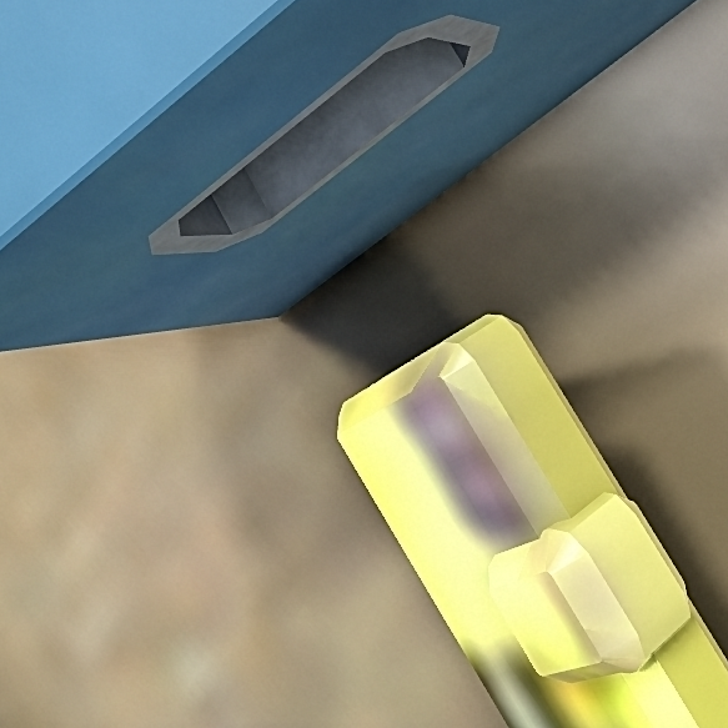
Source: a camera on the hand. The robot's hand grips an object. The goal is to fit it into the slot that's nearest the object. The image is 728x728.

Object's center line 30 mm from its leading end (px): (593, 661)
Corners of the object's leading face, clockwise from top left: (321, 416), (386, 375), (511, 298), (442, 342)
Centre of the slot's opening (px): (324, 142)
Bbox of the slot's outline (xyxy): [178, 38, 470, 236]
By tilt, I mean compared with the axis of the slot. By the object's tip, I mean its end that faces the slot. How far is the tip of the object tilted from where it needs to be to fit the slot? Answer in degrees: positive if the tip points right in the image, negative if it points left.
-2°
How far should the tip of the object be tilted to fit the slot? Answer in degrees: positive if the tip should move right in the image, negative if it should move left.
+2°
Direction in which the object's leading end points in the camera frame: [-0.53, -0.84, 0.12]
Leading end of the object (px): (412, 360)
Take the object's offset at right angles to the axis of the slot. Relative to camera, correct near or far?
Near
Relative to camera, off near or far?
Far
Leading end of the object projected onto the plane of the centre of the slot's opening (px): (317, 192)
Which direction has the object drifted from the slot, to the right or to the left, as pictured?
It has drifted to the left.
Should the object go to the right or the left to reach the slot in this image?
The right
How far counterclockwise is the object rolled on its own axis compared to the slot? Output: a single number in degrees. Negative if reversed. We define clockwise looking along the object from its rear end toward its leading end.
30
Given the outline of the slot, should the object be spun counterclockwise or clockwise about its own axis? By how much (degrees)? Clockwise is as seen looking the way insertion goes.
Clockwise, 30 degrees
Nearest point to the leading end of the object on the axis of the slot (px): (427, 322)
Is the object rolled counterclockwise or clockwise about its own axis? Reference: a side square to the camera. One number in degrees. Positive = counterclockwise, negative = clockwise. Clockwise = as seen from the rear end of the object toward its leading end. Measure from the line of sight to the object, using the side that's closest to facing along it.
-33
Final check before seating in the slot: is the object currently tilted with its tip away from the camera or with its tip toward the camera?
It is tilted with its tip 11° toward the camera.
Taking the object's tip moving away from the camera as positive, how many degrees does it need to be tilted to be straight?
11°
